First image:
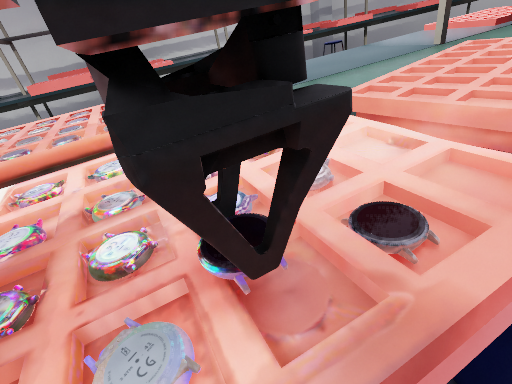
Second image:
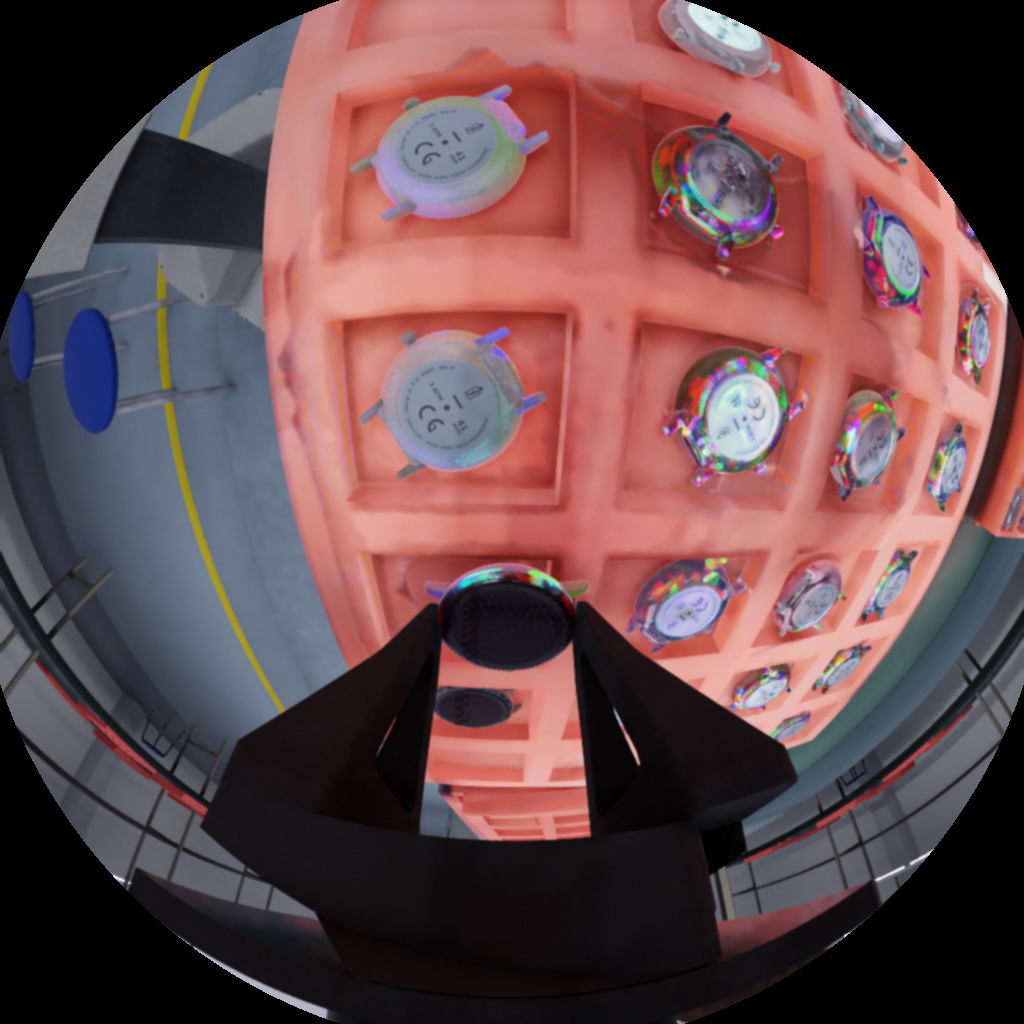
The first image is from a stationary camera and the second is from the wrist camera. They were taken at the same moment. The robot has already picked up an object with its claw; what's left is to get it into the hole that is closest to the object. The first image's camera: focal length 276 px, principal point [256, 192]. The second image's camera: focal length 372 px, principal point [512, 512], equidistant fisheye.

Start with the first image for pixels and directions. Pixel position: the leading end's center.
[242, 252]
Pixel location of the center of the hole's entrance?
[292, 276]
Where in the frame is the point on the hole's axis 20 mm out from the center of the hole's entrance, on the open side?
[288, 247]
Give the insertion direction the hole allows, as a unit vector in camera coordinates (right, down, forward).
[0.17, 0.84, 0.51]
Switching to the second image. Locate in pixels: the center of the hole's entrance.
[454, 616]
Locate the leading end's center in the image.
[507, 607]
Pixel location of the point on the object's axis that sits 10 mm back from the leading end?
[506, 629]
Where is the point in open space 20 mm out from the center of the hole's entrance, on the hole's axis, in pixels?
[446, 657]
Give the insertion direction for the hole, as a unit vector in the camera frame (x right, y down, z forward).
[0.02, -0.48, 0.88]
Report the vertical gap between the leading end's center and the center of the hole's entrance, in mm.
10.9 mm
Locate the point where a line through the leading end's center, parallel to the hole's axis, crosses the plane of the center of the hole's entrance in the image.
[508, 585]
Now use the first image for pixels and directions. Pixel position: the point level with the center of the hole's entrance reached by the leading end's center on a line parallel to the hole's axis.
[246, 267]
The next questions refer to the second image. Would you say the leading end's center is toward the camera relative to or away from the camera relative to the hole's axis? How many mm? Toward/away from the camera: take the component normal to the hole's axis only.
toward, 18.7 mm
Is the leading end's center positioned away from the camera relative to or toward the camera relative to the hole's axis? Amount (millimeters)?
toward, 18.7 mm
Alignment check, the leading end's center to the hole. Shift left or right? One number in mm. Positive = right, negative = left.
-17.7
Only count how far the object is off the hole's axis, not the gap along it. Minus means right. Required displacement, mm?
17.7 mm
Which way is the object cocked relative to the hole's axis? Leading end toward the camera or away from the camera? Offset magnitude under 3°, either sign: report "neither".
neither
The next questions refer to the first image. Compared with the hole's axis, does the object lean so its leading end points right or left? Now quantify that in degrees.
right, 1°
